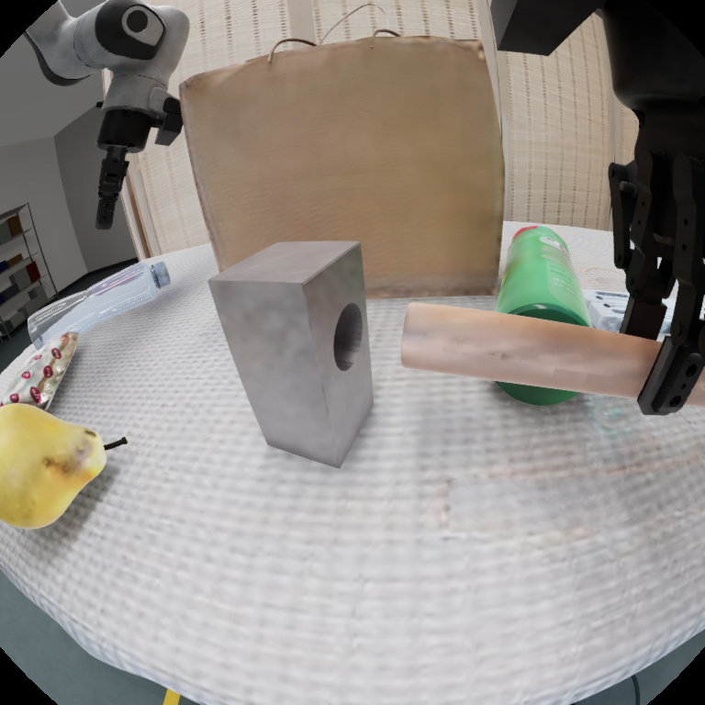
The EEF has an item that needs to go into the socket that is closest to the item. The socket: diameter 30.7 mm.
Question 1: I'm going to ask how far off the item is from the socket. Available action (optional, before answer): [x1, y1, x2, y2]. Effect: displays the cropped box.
[260, 130, 650, 520]
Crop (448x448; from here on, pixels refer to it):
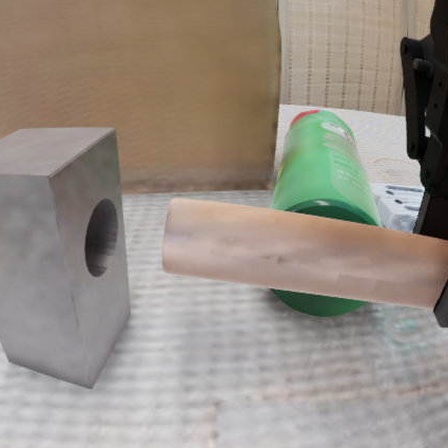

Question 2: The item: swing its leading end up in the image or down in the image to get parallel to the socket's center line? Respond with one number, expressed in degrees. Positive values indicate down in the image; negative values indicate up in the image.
-1

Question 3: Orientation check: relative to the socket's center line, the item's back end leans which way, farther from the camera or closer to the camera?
farther

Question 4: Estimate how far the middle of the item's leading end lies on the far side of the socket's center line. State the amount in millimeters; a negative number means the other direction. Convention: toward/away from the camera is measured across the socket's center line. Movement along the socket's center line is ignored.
8.0

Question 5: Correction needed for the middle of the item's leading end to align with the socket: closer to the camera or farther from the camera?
closer
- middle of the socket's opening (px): (102, 238)
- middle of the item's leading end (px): (167, 234)
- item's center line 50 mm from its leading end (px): (294, 252)
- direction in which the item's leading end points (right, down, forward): [-0.96, -0.13, 0.26]
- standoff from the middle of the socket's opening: 23.1 mm
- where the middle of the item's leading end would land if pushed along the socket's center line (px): (111, 227)
